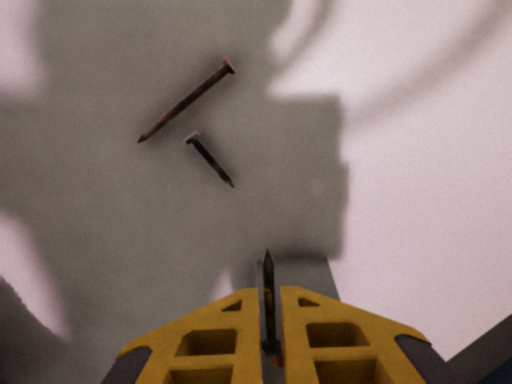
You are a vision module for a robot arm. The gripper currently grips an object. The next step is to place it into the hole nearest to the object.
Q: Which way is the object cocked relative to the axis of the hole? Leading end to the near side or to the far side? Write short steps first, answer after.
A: If it were straight, the object would be seen about 42° from end-on
It's seen about 40° from end-on
Its back end leans 42 - 40 = 2° to the near side, so its leading end points to the far side
Answer: far side

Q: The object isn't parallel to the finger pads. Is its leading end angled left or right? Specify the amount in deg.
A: 0°

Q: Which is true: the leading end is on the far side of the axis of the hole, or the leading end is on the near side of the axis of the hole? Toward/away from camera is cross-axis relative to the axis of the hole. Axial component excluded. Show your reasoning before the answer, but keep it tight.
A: Leading end at (271, 349), hole at (281, 357)
Gap along the axis ≈ 5.6 mm
Pushed straight in, it lands at (272, 363)
Its miss has a component of 5.4 px to the near side
Scale that way ≈ 2.88 px/mm
Offset = 5.4 / 2.88 = 1.9 mm
Answer: near side
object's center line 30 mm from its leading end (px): (268, 264)
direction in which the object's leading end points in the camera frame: [0.05, 0.90, 0.44]
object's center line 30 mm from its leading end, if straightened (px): (265, 262)
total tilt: 2°
